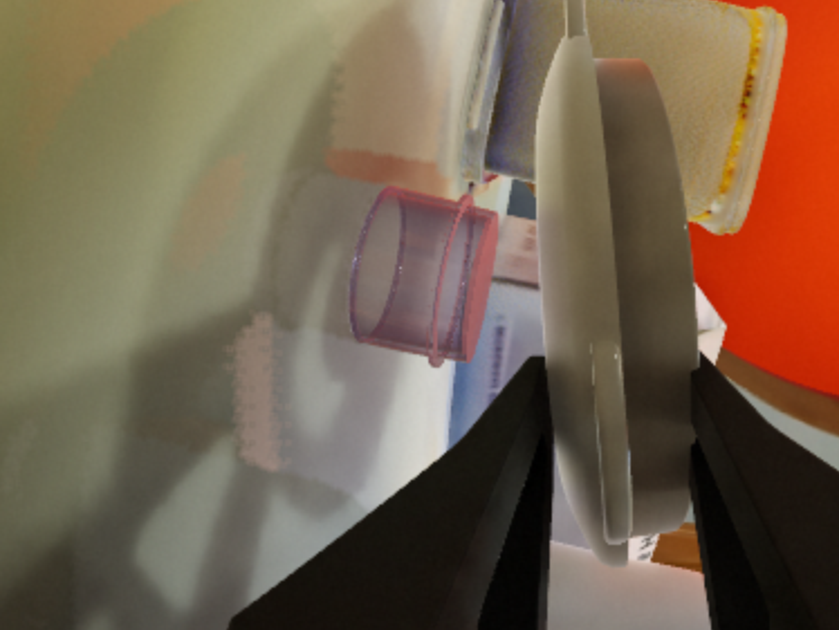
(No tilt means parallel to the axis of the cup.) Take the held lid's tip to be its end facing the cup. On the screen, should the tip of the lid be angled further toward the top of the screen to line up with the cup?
Yes
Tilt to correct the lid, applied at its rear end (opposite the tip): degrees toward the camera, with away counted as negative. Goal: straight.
-3°
